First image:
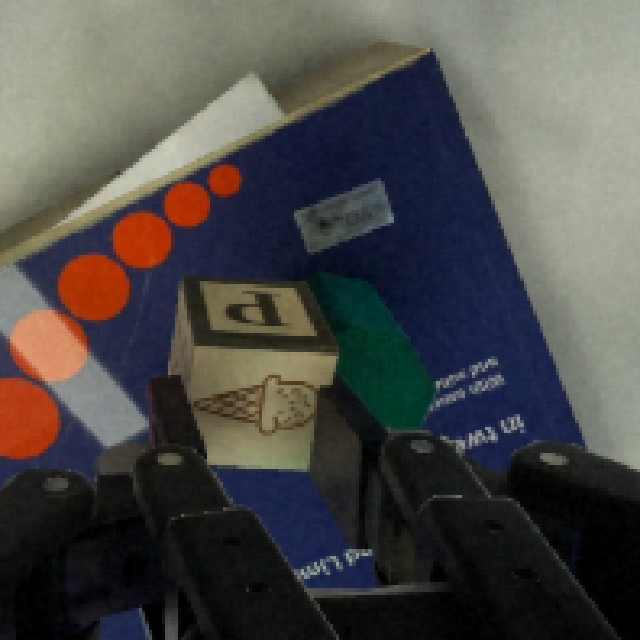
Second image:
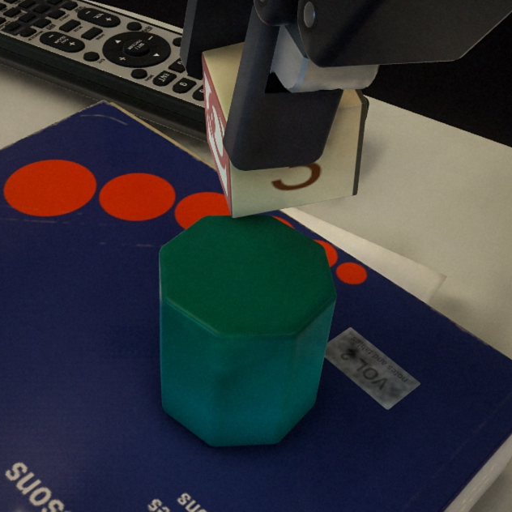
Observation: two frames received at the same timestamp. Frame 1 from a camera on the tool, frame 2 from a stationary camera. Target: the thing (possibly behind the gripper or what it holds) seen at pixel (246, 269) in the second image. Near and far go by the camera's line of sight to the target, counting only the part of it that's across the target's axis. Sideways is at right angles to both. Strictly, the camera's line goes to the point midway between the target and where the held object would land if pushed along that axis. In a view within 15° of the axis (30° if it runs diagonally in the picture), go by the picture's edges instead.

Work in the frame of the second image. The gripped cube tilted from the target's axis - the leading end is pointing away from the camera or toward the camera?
away

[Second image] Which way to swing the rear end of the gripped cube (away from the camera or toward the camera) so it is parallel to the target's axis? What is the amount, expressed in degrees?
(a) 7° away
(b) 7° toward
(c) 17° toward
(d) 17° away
a

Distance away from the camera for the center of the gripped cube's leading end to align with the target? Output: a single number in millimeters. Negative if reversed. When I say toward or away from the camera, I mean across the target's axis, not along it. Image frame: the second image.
-34.7

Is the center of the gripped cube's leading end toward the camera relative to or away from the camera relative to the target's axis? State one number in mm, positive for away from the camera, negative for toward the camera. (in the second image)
34.7
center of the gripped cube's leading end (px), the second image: (279, 167)
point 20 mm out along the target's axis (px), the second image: (252, 199)
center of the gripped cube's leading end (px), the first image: (234, 336)
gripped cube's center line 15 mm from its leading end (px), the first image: (244, 371)
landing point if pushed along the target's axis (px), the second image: (278, 176)
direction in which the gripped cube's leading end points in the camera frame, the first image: [-0.02, -0.45, 0.89]
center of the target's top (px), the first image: (351, 402)

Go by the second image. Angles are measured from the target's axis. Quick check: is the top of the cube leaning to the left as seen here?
Yes.

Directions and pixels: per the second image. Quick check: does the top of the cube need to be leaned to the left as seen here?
No.
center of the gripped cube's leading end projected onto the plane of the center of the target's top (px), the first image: (233, 330)
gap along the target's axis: 3.0 mm
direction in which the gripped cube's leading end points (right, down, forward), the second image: [0.03, 0.65, 0.76]
